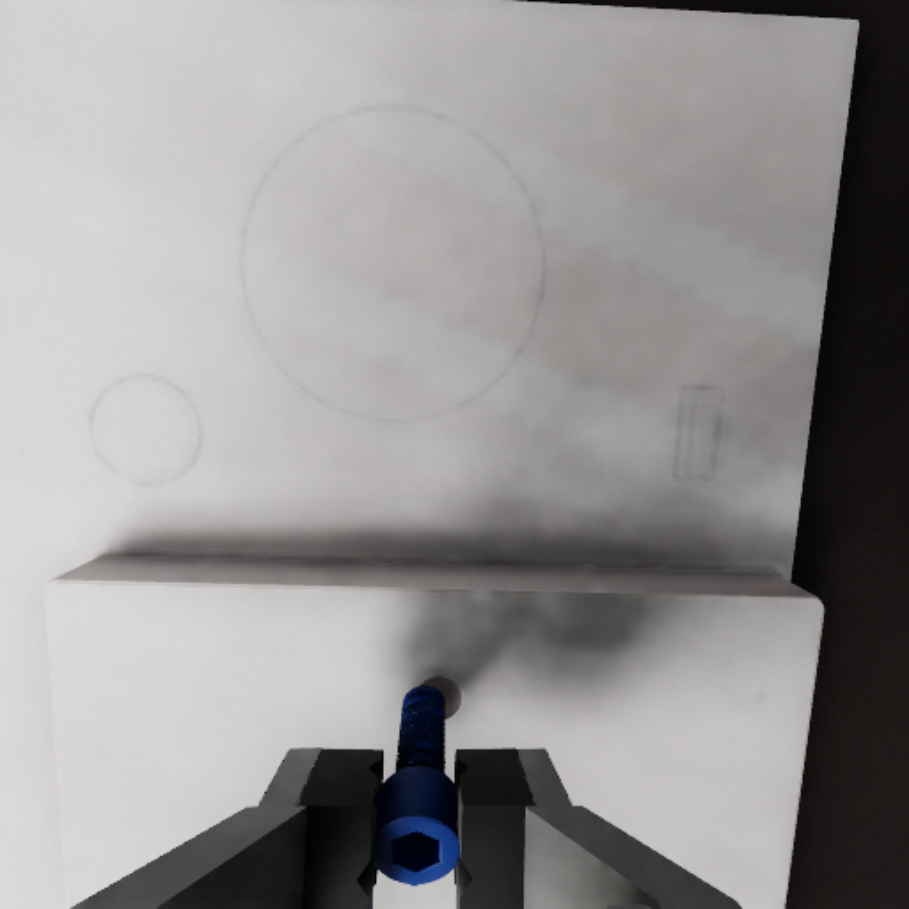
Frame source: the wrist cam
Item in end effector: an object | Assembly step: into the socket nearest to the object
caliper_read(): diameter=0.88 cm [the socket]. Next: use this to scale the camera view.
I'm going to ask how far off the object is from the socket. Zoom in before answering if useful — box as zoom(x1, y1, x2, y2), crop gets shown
zoom(300, 610, 510, 820)
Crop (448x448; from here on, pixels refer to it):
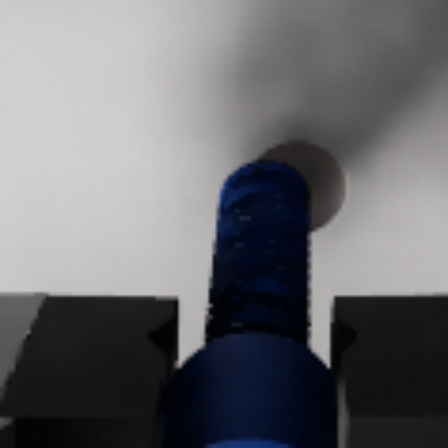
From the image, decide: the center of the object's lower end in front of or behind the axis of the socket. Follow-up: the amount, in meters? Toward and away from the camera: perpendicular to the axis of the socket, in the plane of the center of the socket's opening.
In front, 0.0001 m
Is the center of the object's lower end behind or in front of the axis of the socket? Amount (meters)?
In front, 0.0001 m
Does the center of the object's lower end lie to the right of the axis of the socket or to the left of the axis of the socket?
Left
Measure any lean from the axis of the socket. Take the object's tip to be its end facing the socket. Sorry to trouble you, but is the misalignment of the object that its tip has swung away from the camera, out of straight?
No
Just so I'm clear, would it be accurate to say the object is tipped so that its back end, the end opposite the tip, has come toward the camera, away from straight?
No
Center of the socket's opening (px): [296, 188]
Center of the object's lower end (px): [264, 193]
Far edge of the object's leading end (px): [263, 231]
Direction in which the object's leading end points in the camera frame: [-0.02, -0.25, 0.97]
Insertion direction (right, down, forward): [-0.02, -0.12, 0.99]
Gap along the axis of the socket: 0.0010 m
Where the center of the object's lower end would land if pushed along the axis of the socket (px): [265, 186]
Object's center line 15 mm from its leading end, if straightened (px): [257, 315]
